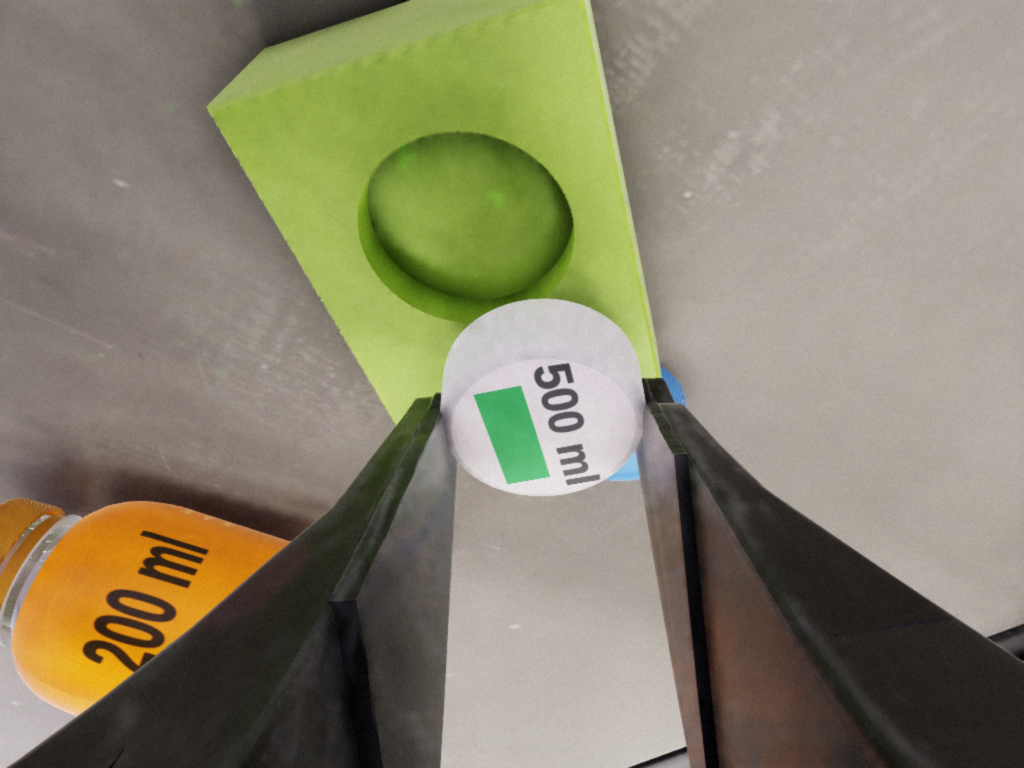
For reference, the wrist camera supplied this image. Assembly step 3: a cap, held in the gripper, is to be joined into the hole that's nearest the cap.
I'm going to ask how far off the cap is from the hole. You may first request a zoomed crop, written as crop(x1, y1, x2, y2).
crop(240, 60, 760, 580)
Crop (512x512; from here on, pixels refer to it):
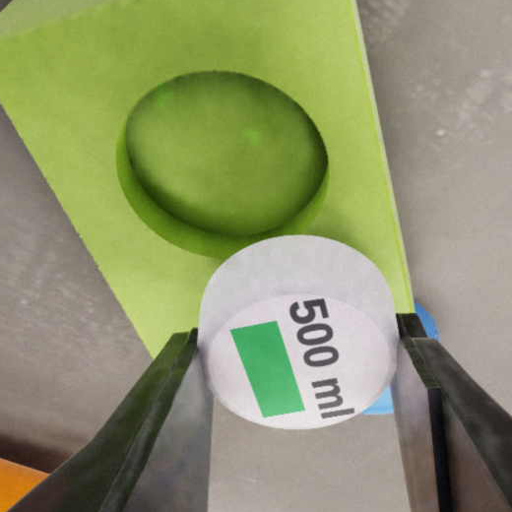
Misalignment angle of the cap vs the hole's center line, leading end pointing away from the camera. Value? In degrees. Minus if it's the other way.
5
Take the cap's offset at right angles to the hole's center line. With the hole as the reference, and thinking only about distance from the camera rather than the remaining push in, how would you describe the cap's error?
Further from the camera than the target
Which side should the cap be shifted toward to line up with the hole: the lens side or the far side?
the lens side
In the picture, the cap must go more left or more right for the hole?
More left
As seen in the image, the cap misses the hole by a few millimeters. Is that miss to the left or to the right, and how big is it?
To the right, 15.1 mm
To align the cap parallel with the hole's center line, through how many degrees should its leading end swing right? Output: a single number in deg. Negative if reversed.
3
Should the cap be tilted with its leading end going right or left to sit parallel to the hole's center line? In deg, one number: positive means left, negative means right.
-3
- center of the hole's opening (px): [222, 175]
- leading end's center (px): [296, 316]
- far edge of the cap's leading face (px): [285, 385]
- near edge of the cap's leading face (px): [309, 235]
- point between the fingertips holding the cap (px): [297, 317]
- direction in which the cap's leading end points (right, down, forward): [0.01, -0.63, 0.78]
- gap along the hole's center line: 14.0 mm
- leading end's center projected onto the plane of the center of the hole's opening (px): [298, 265]
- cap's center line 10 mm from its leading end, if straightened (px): [294, 359]
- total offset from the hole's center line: 22.9 mm
